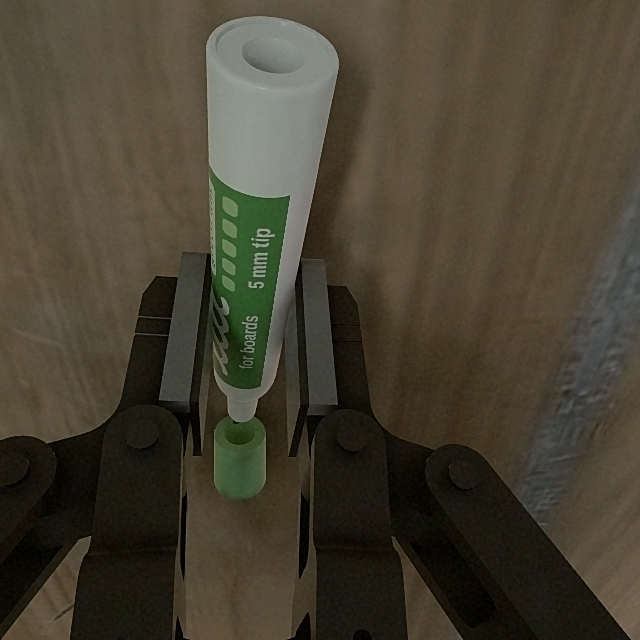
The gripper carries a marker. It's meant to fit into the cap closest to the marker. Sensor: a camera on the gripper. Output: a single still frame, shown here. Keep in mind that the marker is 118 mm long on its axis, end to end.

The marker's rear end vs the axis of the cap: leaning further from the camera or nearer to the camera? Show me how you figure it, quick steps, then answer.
Leading end at [238, 421]
50 mm back along its center line: [245, 328]
If it were straight, that would be at [236, 286]
The difference has a component of 35.8 px nearer to the camera
At about 2.54 px/mm, that's 35.8 / 2.54 = 14.1 mm
Its rear end leans asin(14.1 / 50) = 16° that way, so its leading end points further from the camera
=> Nearer

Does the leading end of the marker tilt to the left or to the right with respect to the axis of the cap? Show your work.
Leading end at [238, 421]
50 mm back along its center line: [245, 328]
If it were straight, that would be at [236, 286]
The difference has a component of 8.1 px to the right
At about 4.22 px/mm, that's 8.1 / 4.22 = 1.9 mm
Its rear end leans asin(1.9 / 50) = 2° that way, so its leading end points to the left
=> Left

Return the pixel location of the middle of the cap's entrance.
[239, 432]

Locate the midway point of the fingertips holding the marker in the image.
[251, 307]

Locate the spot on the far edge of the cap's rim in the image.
[239, 420]

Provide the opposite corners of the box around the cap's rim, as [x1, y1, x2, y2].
[224, 420, 255, 444]

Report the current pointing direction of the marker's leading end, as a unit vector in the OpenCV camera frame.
[-0.15, 0.57, 0.81]

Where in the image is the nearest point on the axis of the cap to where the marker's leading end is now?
[239, 422]

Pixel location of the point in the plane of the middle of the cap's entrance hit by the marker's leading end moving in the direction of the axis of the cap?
[238, 431]
